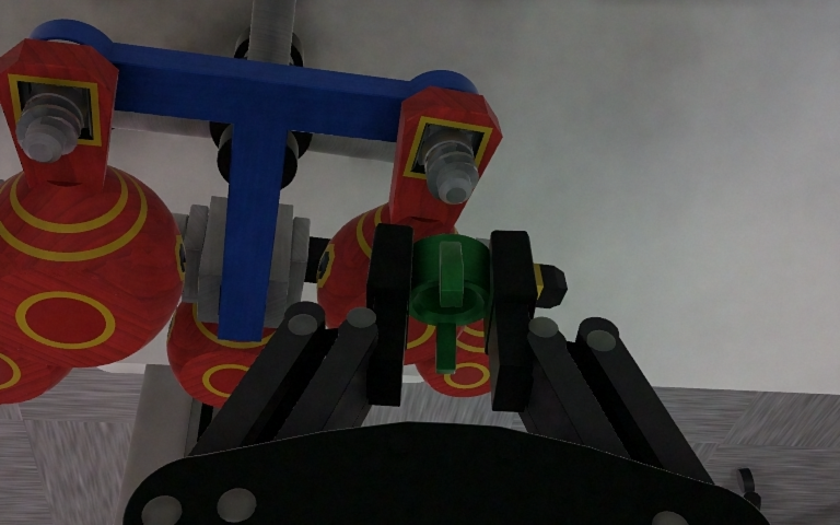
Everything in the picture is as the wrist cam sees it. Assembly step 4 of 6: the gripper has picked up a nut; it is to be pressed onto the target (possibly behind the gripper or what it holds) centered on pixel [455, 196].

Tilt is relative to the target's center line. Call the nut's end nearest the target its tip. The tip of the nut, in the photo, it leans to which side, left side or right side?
right
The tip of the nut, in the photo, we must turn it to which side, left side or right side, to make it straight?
left
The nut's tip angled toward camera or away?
toward
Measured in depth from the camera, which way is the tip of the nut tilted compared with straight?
Toward the camera
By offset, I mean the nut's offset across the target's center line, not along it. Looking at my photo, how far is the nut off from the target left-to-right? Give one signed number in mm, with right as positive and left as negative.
-3.1 mm
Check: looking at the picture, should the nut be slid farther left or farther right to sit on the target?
Farther right
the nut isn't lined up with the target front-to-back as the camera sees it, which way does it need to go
forward, toward the camera
